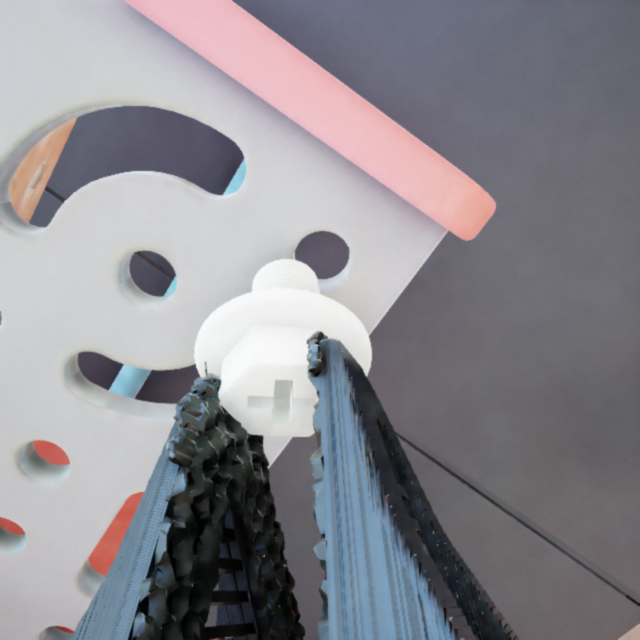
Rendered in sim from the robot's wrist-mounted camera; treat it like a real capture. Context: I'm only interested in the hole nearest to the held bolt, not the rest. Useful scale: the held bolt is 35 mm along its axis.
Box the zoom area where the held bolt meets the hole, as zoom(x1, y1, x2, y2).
zoom(150, 220, 440, 510)
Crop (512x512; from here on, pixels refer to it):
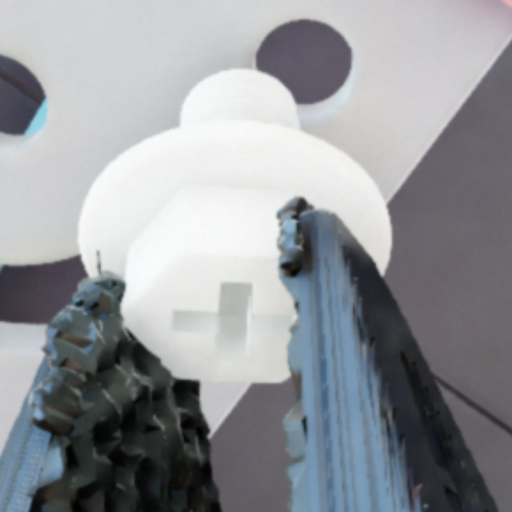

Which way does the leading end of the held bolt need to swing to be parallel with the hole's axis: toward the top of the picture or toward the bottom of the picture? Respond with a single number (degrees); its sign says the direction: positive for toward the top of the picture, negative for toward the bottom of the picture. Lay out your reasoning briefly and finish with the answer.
Leading end at (242, 105)
30 mm back along its center line: (237, 281)
If it were straight, that would be at (222, 188)
The difference has a component of 101.7 px toward the bottom of the picture
At about 8.98 px/mm, that's 101.7 / 8.98 = 11.3 mm
Its rear end leans asin(11.3 / 30) = 22° that way, so its leading end points toward the top of the picture
Answer: -22

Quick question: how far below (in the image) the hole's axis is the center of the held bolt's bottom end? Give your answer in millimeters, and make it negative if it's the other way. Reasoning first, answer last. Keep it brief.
Leading end at (242, 105), hole at (304, 71)
Gap along the axis ≈ 18.1 mm
Pushed straight in, it lands at (249, 72)
Its miss has a component of 0.7 px toward the bottom of the picture
Scale that way ≈ 6.56 px/mm
Offset = 0.7 / 6.56 = 0.1 mm
Answer: 0.1

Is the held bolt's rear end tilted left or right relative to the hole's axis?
right

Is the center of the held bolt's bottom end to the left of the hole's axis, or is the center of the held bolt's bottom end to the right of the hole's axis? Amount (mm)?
8.1 mm left
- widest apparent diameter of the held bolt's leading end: 105 px
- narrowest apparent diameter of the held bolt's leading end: 82 px
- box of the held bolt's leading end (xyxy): [189, 62, 294, 145]
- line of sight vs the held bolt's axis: 38 deg
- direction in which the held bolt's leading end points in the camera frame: [-0.03, -0.68, 0.74]
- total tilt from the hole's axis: 22 deg
